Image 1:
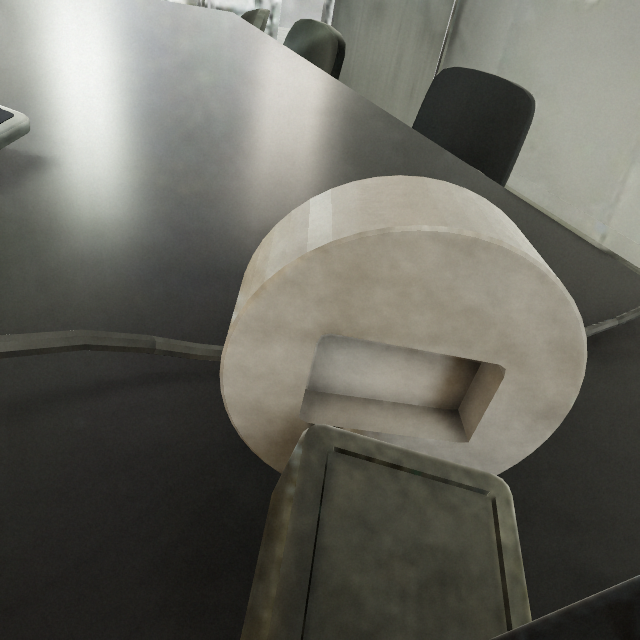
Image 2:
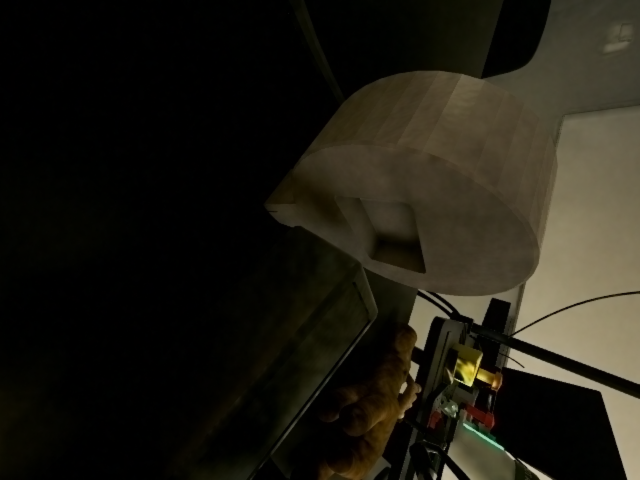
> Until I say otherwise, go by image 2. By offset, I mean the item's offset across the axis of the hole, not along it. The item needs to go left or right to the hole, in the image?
Right

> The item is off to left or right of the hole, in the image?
Left

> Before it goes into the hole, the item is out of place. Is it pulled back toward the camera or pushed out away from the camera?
Pushed out

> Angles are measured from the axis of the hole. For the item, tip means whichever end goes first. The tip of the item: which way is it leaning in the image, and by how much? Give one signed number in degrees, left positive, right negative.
-11.1°

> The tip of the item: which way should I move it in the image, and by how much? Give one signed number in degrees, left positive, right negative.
11.1°

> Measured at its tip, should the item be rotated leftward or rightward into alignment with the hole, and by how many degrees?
Leftward, 11.1°
